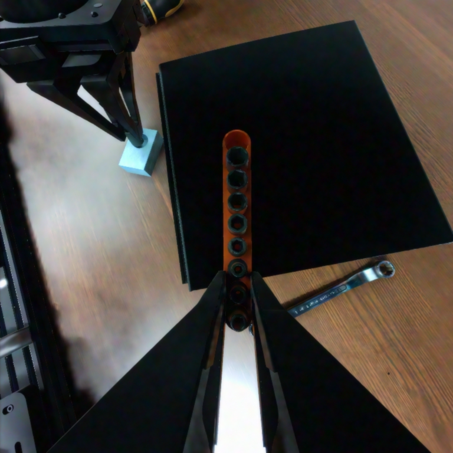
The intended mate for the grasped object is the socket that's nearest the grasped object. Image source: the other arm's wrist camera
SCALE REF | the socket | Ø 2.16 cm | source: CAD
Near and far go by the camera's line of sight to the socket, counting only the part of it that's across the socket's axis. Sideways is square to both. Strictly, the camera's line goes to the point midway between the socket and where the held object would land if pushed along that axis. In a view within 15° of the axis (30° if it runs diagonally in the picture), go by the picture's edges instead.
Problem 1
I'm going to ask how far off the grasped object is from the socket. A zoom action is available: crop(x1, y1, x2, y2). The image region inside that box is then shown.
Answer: crop(90, 100, 190, 200)
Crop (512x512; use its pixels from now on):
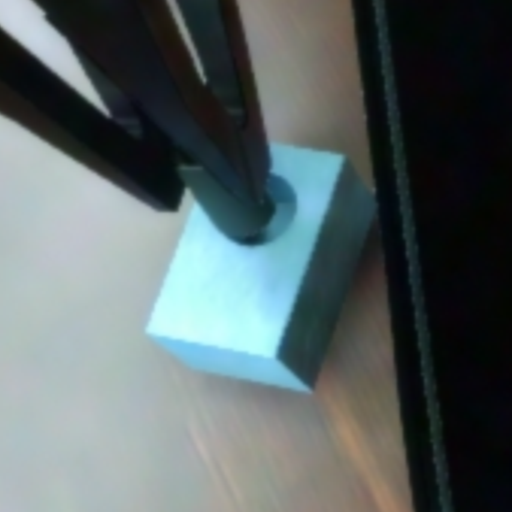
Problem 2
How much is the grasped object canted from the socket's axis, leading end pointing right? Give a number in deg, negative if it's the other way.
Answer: -8
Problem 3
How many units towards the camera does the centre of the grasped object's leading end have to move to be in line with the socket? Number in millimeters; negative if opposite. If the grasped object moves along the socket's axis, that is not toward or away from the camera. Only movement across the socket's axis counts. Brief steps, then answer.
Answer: Leading end at [245, 215], socket at [256, 209]
Gap along the axis ≈ 4.2 mm
Pushed straight in, it lands at [255, 226]
Its miss has a component of 13.1 px towards the camera
Scale that way ≈ 3.32 px/mm
Offset = 13.1 / 3.32 = 3.9 mm
Answer: -3.9
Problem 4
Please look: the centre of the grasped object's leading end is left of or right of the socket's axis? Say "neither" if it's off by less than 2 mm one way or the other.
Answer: Left
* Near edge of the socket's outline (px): [280, 236]
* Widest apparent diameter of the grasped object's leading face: 66 px
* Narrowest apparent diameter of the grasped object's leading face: 43 px
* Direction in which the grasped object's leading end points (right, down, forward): [0.06, 0.39, 0.92]
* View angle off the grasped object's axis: 57 degrees
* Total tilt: 13 degrees
